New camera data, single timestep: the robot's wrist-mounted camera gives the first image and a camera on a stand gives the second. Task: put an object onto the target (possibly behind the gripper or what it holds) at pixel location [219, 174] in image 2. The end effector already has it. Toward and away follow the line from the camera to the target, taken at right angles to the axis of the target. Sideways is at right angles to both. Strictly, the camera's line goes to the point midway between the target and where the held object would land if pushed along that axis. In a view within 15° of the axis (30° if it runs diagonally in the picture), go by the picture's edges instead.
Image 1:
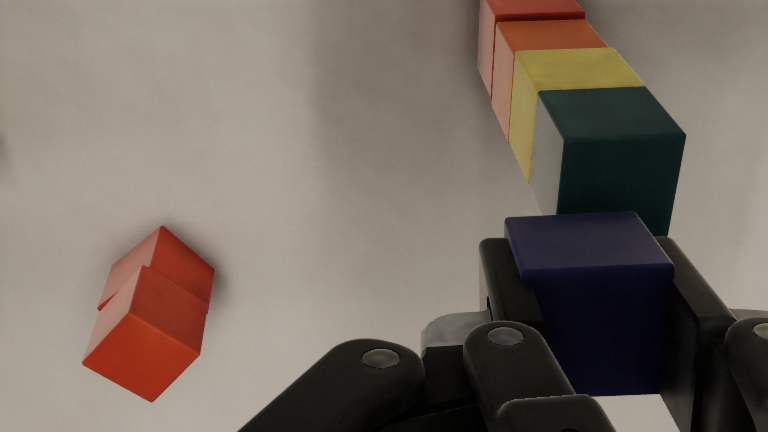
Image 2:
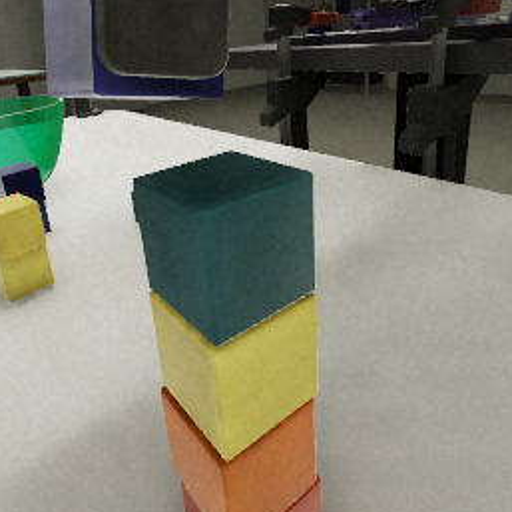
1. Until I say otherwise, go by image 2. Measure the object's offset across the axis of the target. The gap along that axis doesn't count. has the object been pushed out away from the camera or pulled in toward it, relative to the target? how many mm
pushed out away from the camera, 8 mm
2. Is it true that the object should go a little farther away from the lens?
No
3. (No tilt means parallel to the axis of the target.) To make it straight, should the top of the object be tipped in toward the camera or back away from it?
It should be tipped 9 degrees in toward the camera.
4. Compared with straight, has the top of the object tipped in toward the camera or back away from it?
It has tipped 9 degrees back away from the camera.
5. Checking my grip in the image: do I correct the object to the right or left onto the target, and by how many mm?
Right, 15 mm
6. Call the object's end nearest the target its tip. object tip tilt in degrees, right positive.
-7
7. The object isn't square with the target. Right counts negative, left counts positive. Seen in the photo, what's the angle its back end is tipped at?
-7°
